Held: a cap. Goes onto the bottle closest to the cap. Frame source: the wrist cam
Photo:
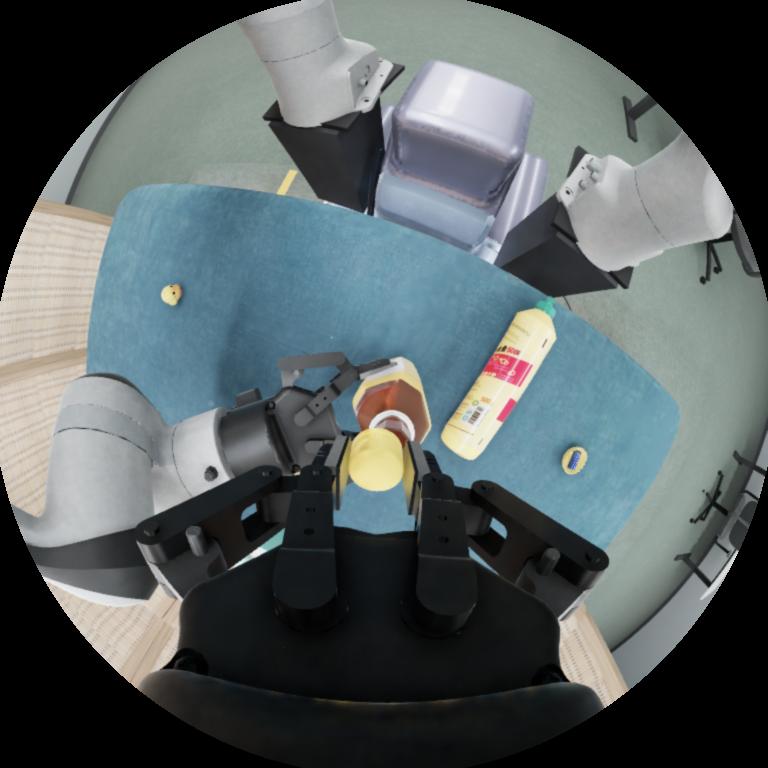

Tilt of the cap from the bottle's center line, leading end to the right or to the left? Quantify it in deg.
4° left
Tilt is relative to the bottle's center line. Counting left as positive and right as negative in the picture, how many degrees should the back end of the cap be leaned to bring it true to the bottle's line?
4°
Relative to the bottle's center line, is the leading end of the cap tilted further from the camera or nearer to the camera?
Nearer
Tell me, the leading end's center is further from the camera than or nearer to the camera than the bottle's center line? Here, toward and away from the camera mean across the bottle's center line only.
Further
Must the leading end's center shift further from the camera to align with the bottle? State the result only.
No
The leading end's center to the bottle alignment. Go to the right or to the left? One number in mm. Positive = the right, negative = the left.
7
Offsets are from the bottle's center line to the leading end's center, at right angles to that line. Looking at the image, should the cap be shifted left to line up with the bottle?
No
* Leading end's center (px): [377, 449]
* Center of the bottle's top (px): [390, 446]
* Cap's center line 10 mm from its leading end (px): [377, 460]
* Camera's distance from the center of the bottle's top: 15.7 cm
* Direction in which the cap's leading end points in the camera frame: [0.00, -0.38, 0.92]
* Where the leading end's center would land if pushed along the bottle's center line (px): [378, 446]
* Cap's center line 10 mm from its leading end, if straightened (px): [376, 457]
